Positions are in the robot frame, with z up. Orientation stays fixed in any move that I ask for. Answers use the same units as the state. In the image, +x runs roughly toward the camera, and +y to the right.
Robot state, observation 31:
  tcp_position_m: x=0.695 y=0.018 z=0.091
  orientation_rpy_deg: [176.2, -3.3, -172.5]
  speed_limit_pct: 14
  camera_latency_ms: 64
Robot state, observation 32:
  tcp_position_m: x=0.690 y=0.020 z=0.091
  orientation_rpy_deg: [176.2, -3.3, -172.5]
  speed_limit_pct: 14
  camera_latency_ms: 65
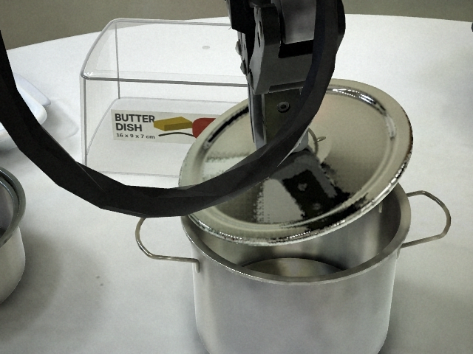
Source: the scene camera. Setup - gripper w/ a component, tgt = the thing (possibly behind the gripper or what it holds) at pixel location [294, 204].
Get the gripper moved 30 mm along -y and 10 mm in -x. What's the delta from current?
x=-0.010 y=-0.030 z=0.000

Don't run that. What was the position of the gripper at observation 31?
x=0.695 y=0.018 z=0.091

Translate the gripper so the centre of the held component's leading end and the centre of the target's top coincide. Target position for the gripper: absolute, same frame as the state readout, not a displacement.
x=0.701 y=0.021 z=0.074
